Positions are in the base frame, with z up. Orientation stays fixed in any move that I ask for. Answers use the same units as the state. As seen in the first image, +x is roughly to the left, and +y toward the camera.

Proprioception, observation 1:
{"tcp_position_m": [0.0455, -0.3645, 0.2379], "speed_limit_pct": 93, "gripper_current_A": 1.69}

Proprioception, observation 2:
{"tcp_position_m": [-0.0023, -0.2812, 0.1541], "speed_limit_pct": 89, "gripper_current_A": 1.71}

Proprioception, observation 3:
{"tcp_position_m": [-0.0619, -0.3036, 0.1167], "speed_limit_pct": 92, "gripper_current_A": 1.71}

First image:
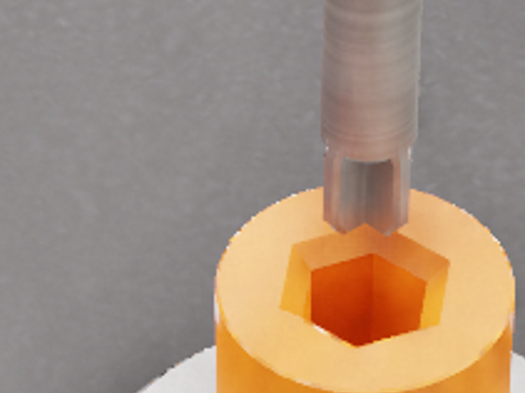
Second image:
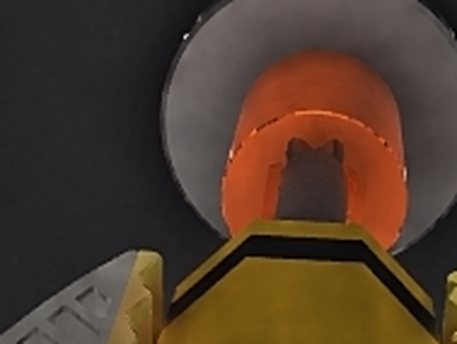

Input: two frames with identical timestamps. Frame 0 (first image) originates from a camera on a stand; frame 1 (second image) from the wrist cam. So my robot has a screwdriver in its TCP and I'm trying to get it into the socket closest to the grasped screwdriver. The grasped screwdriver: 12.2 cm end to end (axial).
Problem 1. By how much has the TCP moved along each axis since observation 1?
[-0.1074, 0.0609, -0.1212]
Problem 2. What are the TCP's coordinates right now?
[-0.0619, -0.3036, 0.1167]
